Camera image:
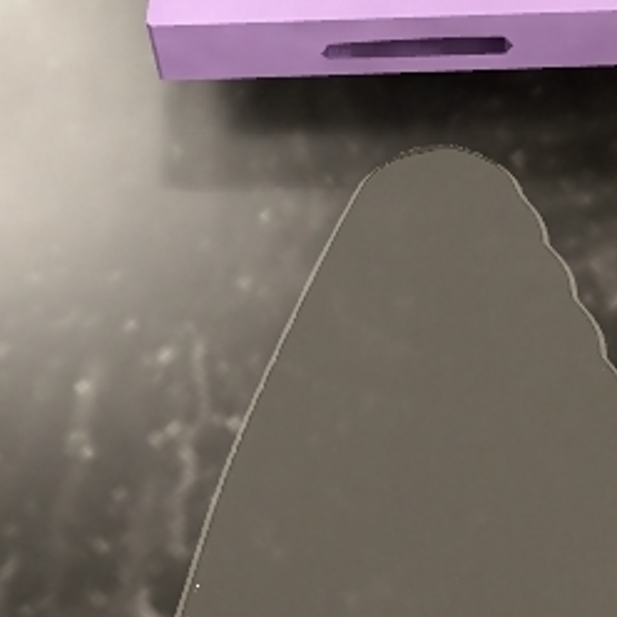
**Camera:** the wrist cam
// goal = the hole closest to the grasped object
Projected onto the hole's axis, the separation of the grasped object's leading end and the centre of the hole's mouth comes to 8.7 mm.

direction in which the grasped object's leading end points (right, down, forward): [-0.04, -0.75, 0.66]
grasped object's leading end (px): [436, 143]
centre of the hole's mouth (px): [417, 47]
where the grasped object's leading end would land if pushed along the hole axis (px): [435, 93]
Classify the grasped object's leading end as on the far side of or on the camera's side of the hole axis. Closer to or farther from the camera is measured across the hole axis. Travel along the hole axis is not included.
far side
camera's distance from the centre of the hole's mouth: 20.9 cm
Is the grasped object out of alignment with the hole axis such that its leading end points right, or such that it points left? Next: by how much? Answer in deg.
0°
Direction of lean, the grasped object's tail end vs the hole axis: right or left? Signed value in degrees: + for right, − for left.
0
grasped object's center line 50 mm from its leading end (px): [440, 496]
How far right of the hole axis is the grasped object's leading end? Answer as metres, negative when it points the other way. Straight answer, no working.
0.0023
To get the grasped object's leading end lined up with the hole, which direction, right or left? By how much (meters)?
left, 0.0023 m
